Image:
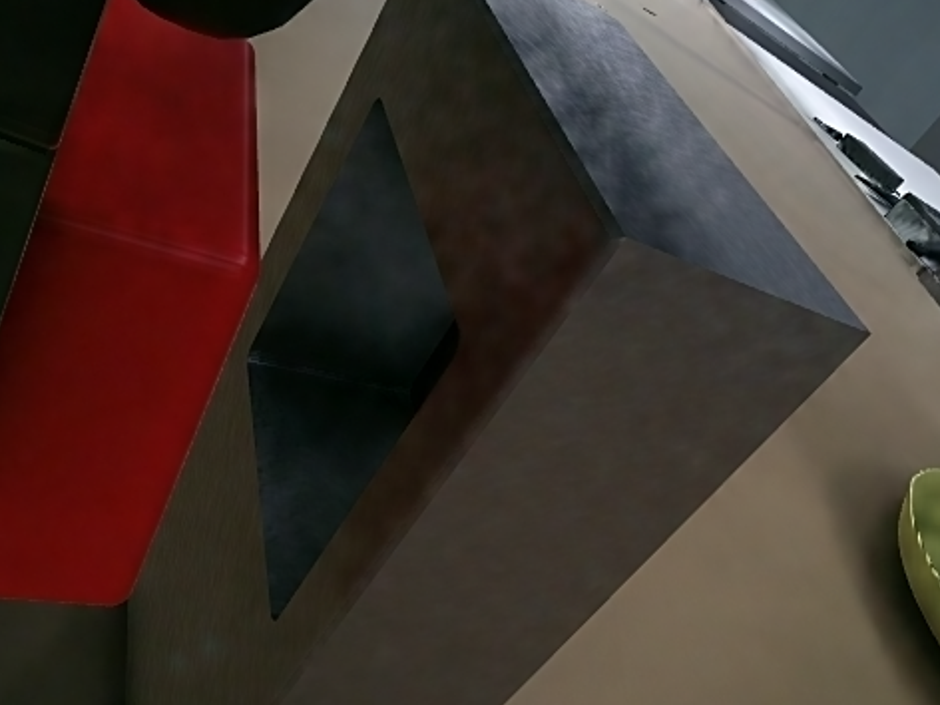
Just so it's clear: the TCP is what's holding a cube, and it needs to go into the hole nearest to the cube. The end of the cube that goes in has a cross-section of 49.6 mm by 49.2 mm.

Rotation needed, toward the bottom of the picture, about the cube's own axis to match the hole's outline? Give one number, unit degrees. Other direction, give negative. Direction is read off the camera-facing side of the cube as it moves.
+2
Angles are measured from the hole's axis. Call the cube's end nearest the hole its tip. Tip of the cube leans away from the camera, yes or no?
No
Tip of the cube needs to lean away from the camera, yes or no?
Yes
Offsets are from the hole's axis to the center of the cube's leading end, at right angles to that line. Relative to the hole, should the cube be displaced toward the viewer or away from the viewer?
Away from the viewer
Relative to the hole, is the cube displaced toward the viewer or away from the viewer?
Toward the viewer
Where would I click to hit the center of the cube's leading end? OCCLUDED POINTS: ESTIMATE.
(196, 311)
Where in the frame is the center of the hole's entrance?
(327, 350)
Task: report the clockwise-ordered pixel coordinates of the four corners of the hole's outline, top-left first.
(378, 92), (463, 342), (271, 627), (246, 354)
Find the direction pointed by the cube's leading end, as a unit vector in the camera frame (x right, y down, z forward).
[0.82, 0.21, 0.53]
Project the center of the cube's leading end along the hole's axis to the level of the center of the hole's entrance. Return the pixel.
(338, 344)
